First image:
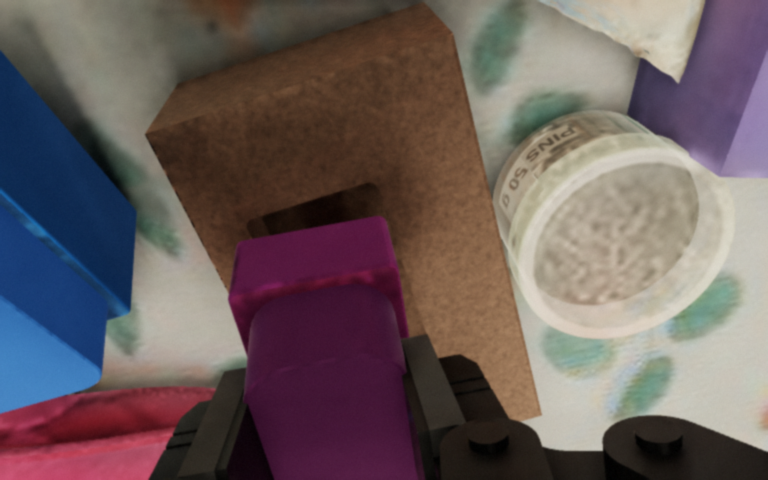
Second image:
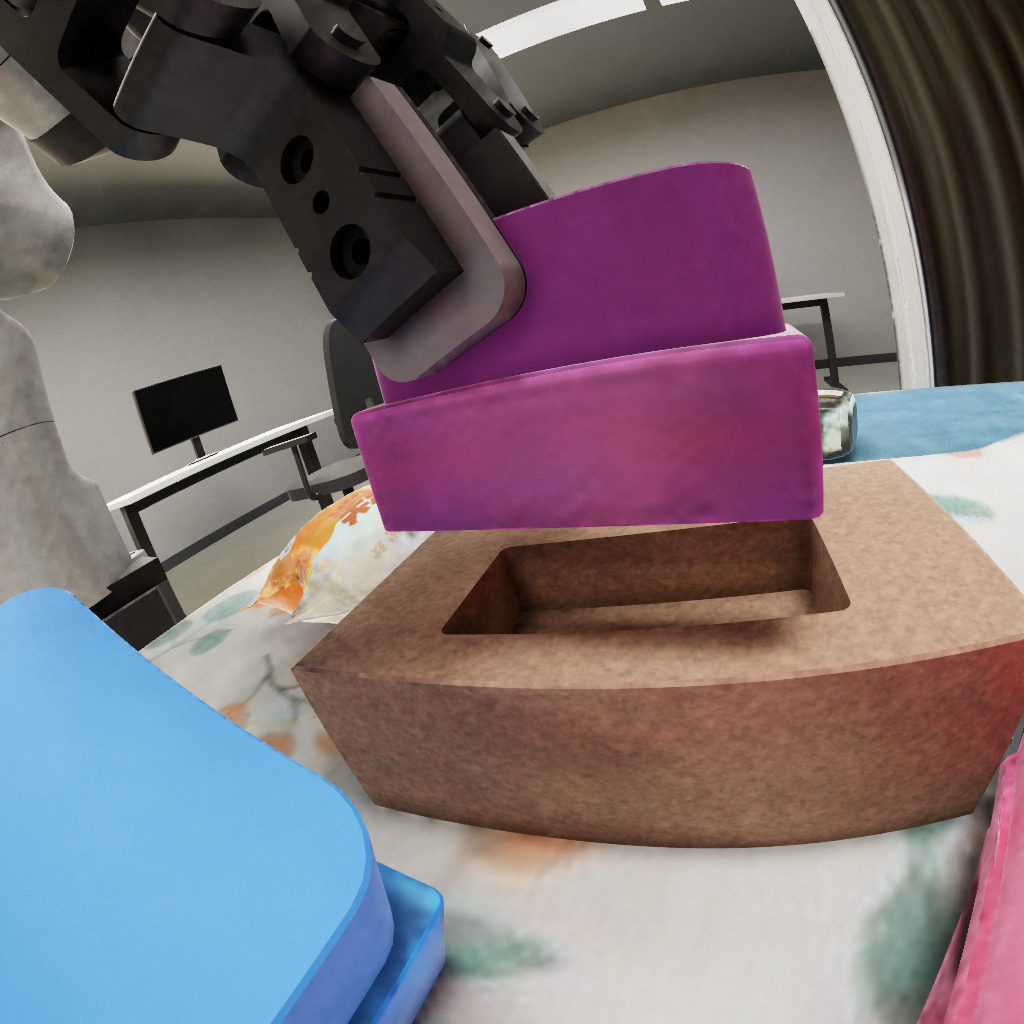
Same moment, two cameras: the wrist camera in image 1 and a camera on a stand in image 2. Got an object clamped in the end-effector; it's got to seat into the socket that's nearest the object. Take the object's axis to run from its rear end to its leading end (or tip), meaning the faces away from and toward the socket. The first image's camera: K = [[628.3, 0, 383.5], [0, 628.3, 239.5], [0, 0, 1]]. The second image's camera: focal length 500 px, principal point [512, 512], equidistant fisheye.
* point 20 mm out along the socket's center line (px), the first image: [356, 356]
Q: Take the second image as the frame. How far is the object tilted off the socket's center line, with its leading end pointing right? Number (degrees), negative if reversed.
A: -1
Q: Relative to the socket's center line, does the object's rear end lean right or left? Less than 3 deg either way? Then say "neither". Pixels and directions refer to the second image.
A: neither
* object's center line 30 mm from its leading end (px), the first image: [346, 445]
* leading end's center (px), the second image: [600, 485]
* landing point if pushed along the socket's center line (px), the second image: [620, 585]
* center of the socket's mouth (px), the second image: [642, 573]
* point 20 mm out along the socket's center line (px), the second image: [621, 460]
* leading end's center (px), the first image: [337, 343]
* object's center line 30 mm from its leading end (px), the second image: [557, 285]
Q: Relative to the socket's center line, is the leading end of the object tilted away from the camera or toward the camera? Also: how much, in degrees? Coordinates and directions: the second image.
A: toward, 1 deg
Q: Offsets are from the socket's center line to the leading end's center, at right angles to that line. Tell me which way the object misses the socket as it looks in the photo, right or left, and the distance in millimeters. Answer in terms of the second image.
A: Left, 3.9 millimeters
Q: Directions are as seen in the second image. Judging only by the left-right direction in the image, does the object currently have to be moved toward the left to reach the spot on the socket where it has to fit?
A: No
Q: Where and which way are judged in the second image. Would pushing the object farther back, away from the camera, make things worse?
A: No
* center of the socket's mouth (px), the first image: [351, 305]
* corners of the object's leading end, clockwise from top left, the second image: [380, 532], [480, 468], [805, 441], [825, 520]
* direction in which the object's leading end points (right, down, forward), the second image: [0.23, 0.92, 0.32]
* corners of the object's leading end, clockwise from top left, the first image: [233, 241], [385, 213], [419, 424], [298, 447]
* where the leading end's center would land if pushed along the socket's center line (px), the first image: [334, 299]
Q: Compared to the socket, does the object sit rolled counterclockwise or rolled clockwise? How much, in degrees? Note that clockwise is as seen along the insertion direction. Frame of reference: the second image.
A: clockwise, 8 deg
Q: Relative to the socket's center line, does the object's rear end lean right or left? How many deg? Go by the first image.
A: right, 1 deg
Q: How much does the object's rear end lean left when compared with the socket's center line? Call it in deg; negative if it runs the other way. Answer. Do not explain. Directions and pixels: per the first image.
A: -1
